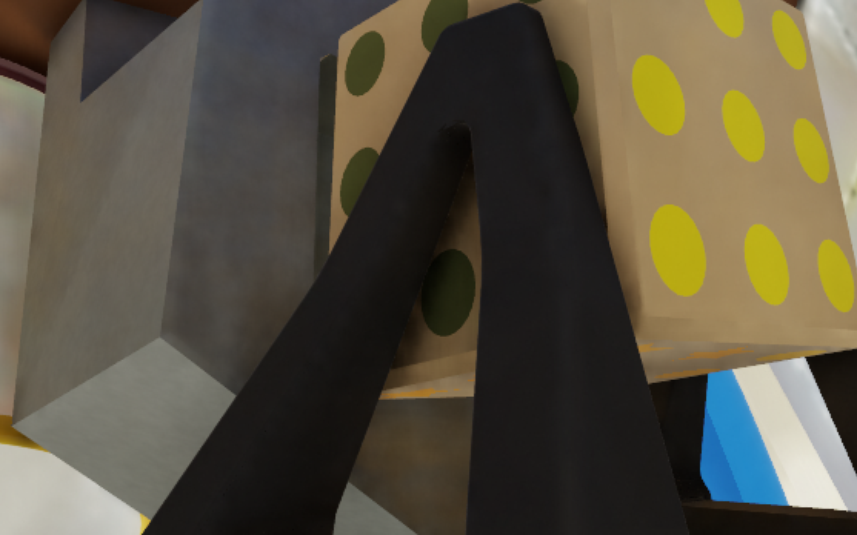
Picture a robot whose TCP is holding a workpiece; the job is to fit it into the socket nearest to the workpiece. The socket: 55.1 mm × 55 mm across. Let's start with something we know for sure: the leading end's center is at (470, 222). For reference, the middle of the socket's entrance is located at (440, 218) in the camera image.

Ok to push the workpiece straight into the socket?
No. Tilt the workpiece's tail end 6° toward the top of the picture and 8° to the far side, pivoting on its leading end. Roll it 5° clockwise, as seen from its tail end. Shift the workpiece 3.1 mm toward the top of the picture and 16.7 mm to the far side. Then push it straight in.

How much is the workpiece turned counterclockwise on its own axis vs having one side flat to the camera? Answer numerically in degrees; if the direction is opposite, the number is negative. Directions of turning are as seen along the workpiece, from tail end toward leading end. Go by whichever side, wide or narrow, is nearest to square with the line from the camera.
-22
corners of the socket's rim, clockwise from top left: (320, 49), (525, 135), (556, 379), (311, 345)
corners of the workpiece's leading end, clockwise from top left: (334, 34), (569, 107), (591, 391), (316, 398)
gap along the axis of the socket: 19.4 mm
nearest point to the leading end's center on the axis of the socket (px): (514, 176)
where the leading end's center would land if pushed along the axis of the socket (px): (391, 265)
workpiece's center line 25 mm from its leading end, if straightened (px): (585, 159)
